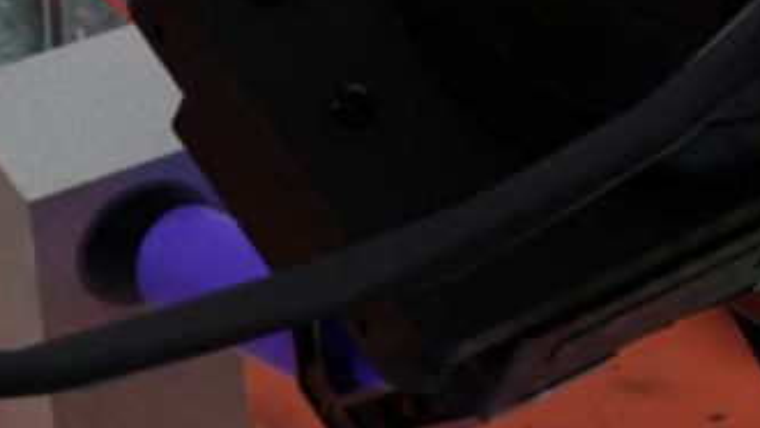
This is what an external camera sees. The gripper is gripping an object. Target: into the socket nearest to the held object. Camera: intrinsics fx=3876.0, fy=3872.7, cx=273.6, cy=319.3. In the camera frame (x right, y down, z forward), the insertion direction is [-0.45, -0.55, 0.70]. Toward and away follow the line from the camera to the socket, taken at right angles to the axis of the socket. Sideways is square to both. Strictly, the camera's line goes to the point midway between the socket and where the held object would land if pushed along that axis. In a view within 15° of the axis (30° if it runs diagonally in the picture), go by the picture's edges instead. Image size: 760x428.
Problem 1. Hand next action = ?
Tilt the object's rear end 16° to the left and 9° away from the viewer, pivoting on its leading end. Shift the object 2.9 mm to the left and 5.1 mm toward the viewer. Then slide it straight in.
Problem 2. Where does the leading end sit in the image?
(181, 259)
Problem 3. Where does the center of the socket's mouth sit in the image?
(144, 243)
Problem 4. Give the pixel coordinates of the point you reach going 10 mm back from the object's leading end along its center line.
(218, 276)
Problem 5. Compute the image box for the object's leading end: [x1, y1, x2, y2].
[133, 203, 229, 315]
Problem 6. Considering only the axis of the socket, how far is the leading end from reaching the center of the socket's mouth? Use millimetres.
2.7 mm
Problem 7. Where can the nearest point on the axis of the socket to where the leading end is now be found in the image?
(151, 252)
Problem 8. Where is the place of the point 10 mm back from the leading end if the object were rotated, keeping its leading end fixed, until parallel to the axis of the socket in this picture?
(210, 294)
